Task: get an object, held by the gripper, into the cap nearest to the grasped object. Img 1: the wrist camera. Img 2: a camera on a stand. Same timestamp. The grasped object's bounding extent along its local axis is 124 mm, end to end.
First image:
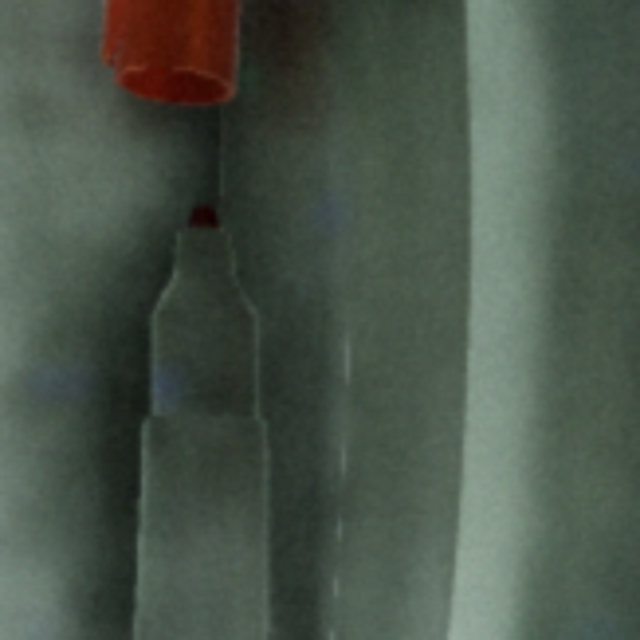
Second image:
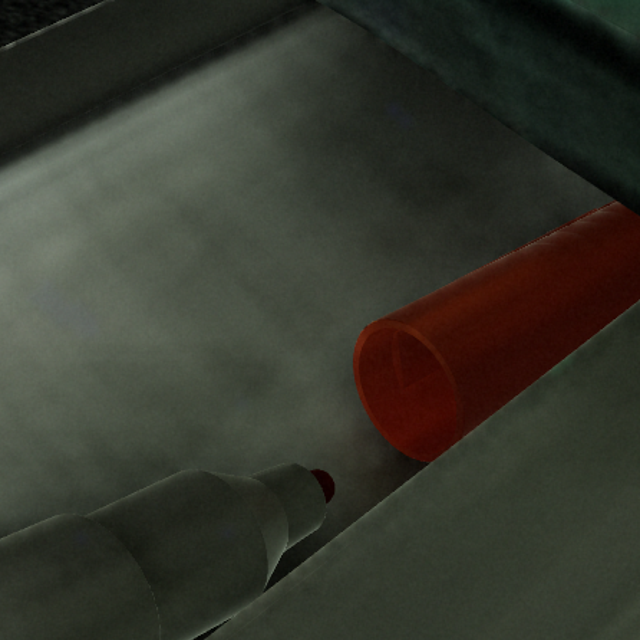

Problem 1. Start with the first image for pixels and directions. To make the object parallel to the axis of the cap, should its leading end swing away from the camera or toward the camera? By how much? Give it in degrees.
toward, 6°
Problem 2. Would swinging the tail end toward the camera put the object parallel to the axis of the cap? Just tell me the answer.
no
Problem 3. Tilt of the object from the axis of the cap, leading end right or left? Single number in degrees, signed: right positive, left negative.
-6
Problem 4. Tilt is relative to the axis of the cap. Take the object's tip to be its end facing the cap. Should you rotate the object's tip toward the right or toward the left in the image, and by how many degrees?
Toward the right, 6°
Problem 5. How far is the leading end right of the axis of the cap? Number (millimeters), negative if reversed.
5
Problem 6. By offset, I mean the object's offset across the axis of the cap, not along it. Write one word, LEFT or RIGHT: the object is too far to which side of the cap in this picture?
RIGHT
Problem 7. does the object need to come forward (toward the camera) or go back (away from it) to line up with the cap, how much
forward, 2 mm
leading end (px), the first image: (203, 206)
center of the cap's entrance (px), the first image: (174, 85)
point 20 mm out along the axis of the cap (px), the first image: (163, 223)
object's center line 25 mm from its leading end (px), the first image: (205, 385)
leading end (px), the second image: (327, 482)
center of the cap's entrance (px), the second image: (406, 391)
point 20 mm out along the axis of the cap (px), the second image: (264, 470)
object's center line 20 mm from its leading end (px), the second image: (179, 557)
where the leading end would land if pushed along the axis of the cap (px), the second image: (443, 415)
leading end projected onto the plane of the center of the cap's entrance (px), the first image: (212, 94)
